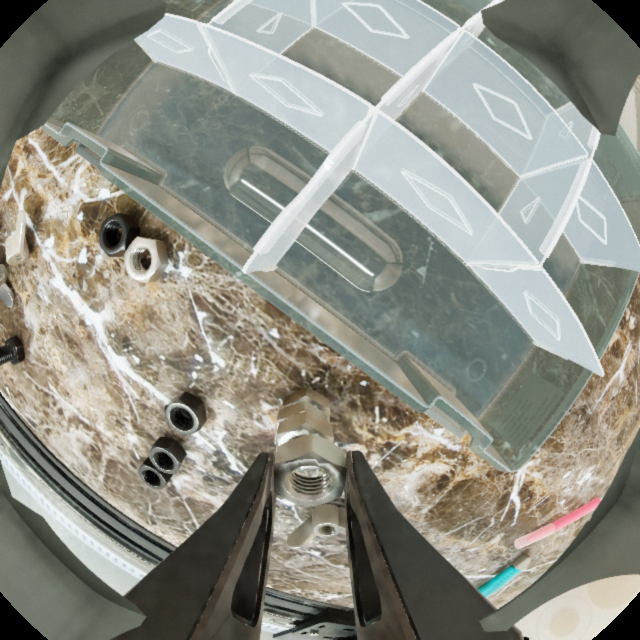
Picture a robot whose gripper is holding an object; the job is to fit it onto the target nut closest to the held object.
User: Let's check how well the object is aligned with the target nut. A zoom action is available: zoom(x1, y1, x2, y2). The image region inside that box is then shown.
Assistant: zoom(240, 360, 370, 490)
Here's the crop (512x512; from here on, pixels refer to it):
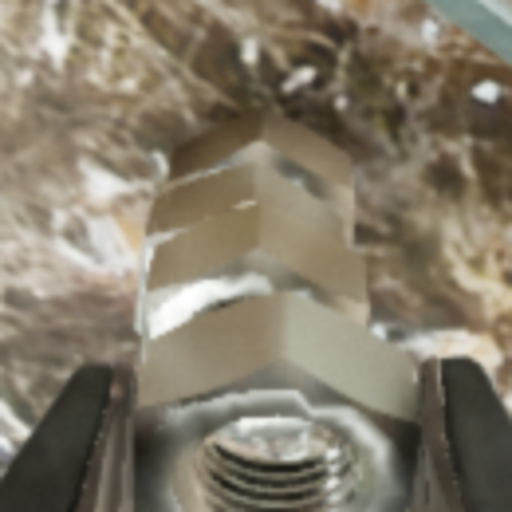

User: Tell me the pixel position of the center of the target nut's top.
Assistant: (252, 360)

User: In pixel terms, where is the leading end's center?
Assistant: (274, 398)

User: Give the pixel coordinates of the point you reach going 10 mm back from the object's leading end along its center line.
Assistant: (273, 469)

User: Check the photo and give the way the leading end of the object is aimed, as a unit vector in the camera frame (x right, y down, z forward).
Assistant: [-0.02, -0.20, 0.98]

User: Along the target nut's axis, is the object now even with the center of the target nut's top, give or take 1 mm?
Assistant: no

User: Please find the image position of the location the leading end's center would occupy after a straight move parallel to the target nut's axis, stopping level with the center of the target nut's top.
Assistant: (277, 316)

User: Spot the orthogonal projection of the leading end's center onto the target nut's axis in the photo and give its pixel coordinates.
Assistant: (246, 443)

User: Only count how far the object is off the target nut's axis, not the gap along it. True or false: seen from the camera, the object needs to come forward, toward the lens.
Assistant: False

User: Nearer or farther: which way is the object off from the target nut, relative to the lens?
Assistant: Nearer

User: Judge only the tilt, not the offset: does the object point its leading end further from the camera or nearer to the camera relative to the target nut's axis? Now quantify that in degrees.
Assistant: nearer, 1°
